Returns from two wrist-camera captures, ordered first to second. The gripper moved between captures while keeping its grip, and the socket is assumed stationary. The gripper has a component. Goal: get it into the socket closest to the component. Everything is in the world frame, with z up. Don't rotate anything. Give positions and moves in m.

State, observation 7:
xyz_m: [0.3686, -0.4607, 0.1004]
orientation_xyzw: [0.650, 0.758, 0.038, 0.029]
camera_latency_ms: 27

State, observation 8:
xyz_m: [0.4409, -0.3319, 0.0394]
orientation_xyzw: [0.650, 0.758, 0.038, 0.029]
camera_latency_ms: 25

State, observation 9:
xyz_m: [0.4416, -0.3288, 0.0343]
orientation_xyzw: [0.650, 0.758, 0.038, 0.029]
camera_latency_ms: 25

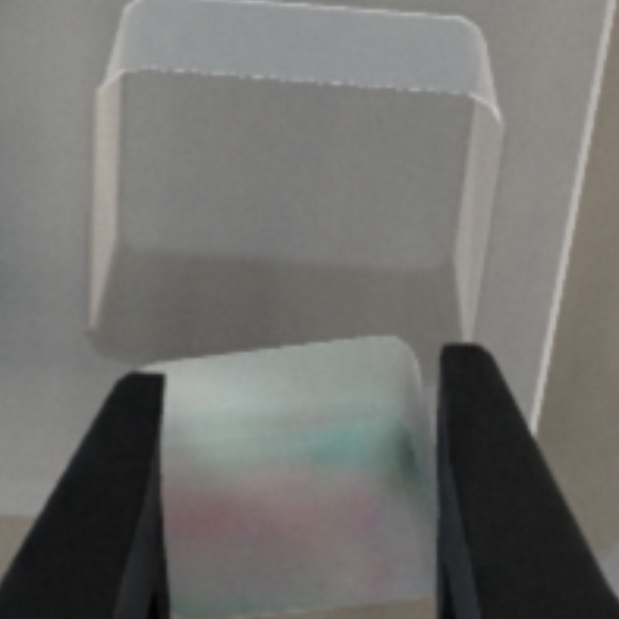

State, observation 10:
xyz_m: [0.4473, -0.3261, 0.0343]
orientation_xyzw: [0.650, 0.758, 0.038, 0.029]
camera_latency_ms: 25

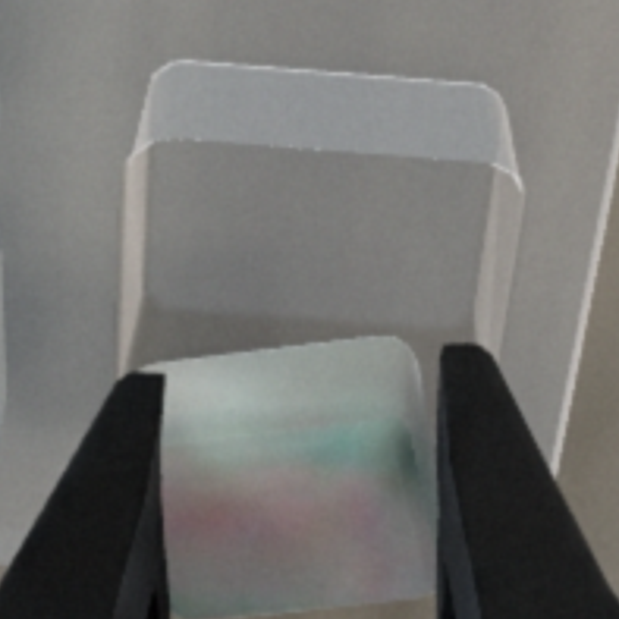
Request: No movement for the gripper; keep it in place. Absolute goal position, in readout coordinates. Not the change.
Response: [0.4473, -0.3261, 0.0343]
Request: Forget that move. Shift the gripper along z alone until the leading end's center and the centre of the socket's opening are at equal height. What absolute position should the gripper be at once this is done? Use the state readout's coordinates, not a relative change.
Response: [0.4473, -0.3261, 0.0236]
